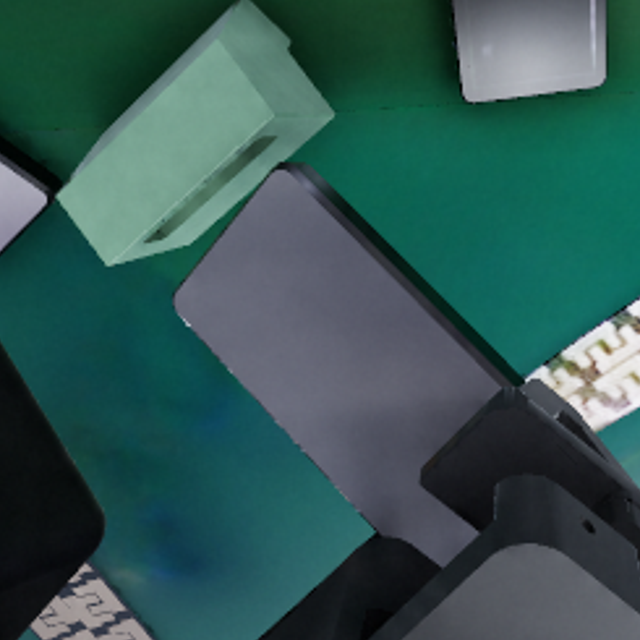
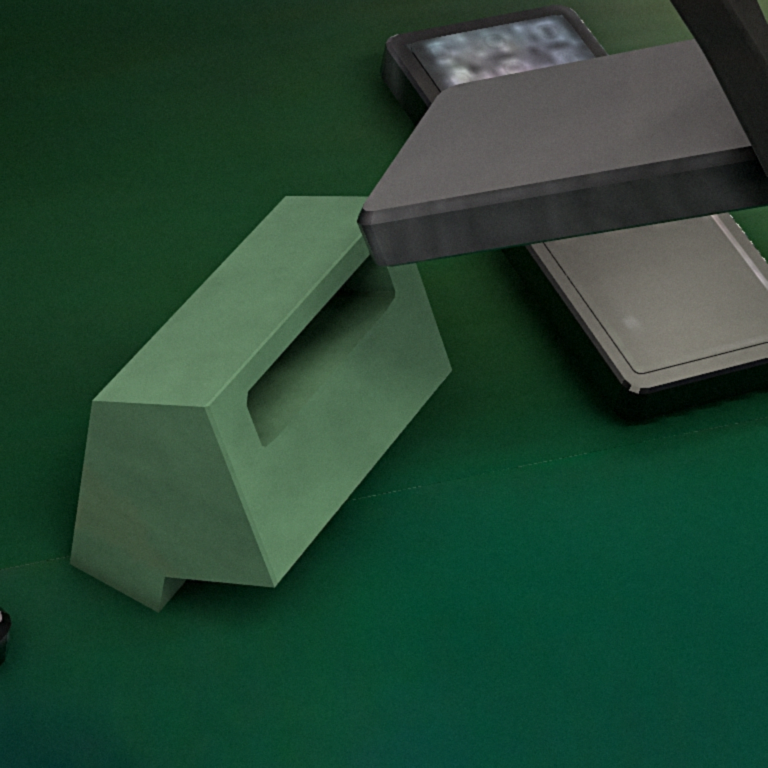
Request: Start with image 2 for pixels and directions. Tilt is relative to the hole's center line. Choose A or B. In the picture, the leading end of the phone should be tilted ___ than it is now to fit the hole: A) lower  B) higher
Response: B
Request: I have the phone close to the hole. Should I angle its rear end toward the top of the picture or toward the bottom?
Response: Bottom
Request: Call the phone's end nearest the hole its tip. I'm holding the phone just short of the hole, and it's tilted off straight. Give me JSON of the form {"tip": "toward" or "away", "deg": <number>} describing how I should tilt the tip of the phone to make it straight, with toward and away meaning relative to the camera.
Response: {"tip": "away", "deg": 6}
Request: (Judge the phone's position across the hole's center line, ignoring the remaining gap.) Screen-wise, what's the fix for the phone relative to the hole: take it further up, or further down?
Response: Take it further down on the screen.
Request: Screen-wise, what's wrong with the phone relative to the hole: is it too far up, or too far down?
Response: It's too far up on the screen.
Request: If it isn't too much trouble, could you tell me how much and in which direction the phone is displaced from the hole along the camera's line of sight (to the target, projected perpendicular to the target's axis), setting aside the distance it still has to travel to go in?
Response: 3.8 mm toward the camera
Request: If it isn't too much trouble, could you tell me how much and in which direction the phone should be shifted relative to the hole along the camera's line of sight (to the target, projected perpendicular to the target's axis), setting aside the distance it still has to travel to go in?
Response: 3.8 mm away from the camera
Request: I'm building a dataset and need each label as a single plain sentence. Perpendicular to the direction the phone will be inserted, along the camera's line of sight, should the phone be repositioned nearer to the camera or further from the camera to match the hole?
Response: It should be repositioned further from the camera.
